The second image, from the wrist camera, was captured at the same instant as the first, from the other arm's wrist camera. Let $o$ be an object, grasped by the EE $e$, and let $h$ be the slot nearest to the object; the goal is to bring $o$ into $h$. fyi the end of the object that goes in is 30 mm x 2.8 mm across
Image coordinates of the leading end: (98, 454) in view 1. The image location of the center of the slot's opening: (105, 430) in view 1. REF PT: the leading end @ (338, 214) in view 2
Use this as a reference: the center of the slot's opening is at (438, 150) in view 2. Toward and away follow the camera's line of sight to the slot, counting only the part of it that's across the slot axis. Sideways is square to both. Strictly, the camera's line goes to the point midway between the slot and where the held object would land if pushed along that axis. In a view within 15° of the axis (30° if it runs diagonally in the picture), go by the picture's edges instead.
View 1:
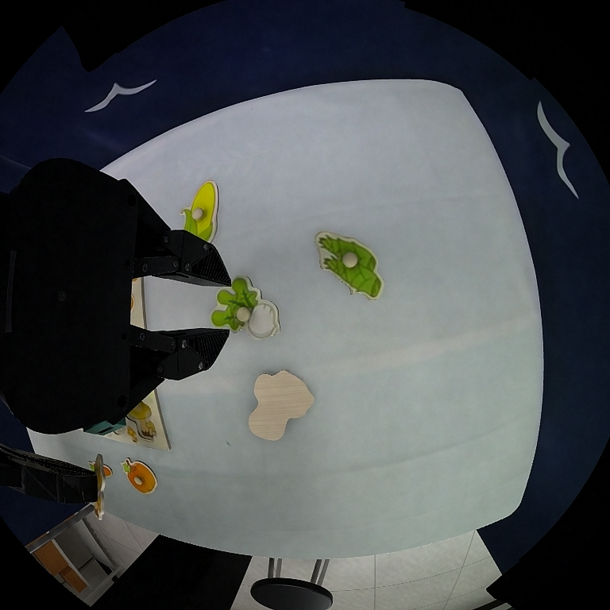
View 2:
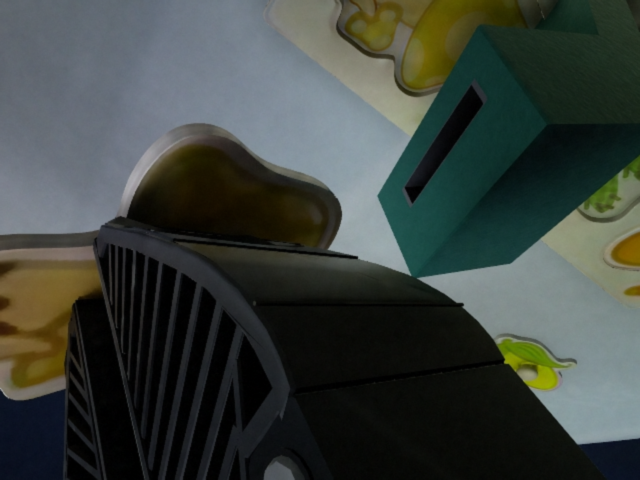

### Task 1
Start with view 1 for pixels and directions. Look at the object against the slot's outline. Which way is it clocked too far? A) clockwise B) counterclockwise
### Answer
B
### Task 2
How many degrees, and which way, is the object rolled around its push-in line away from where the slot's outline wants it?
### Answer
12° counterclockwise.
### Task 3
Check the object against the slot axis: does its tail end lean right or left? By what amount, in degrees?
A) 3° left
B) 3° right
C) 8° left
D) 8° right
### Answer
C
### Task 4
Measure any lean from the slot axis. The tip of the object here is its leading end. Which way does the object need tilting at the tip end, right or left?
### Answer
Left
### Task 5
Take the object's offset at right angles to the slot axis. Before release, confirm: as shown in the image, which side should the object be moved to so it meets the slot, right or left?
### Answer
Right
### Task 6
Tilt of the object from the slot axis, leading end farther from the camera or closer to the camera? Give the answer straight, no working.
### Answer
Farther
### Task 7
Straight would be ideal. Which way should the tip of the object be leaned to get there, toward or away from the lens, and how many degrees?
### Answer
Toward the lens, 12°
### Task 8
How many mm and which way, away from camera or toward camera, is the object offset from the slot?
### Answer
9 mm toward the camera.
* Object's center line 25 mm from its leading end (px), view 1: (98, 477)
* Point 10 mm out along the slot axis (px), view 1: (106, 439)
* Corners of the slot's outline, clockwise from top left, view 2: (471, 84), (483, 103), (412, 204), (404, 186)
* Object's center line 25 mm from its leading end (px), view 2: (218, 260)
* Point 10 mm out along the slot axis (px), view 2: (400, 152)
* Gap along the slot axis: 2.8 cm
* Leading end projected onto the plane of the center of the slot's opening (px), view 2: (456, 204)
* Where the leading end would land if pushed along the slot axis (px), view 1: (96, 427)
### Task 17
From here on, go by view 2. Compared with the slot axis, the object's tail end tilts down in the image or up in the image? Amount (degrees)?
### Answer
15° down
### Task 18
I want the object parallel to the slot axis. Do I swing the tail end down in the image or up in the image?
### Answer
Up
